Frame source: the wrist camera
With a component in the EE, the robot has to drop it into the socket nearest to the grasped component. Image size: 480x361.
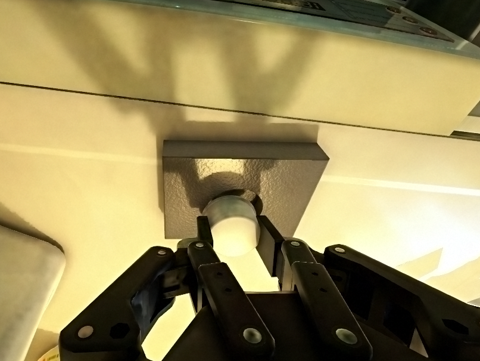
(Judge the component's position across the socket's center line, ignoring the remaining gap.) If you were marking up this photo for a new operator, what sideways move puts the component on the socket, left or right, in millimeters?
Right, 5 mm

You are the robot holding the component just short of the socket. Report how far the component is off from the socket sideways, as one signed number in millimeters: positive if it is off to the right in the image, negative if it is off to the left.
-5 mm

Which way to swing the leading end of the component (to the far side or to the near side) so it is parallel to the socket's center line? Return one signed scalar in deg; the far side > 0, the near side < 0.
-10.1

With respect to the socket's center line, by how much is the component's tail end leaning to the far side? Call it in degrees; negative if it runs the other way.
-10.1

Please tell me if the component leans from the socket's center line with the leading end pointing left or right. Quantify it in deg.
1.9° left
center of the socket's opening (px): [234, 210]
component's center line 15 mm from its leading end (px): [232, 232]
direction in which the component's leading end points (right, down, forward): [-0.01, -0.48, 0.87]
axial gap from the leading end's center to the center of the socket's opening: 6 mm
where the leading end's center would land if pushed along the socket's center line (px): [227, 211]
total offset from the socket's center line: 5 mm
